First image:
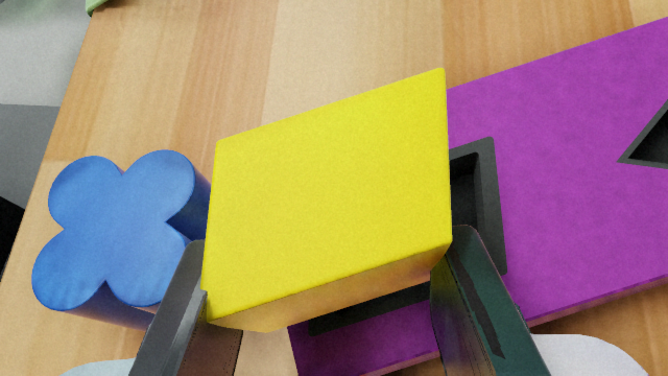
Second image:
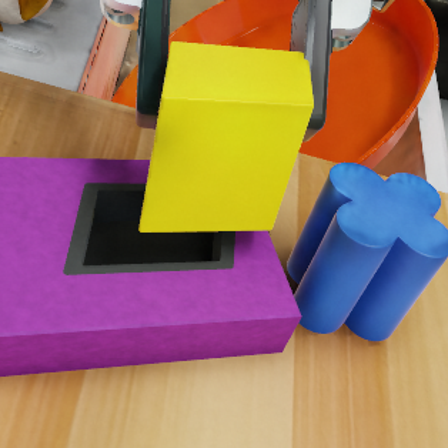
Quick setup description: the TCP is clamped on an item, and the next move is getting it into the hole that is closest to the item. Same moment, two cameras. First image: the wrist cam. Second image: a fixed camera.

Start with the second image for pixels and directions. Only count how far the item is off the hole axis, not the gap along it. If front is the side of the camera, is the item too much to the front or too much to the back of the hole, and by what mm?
Too much to the back, 7.0 mm.
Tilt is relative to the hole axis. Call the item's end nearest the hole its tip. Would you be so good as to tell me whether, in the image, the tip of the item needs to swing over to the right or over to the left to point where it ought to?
It needs to swing 2.8° over to the left.
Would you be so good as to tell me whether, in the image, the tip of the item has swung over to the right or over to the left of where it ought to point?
It has swung 2.8° over to the right.
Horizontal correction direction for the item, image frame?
left
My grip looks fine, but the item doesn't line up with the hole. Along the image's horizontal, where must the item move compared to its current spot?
To the left of it.
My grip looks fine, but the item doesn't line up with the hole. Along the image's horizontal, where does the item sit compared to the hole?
To the right of it.
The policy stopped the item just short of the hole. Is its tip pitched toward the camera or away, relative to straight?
Its tip is pitched toward the camera.
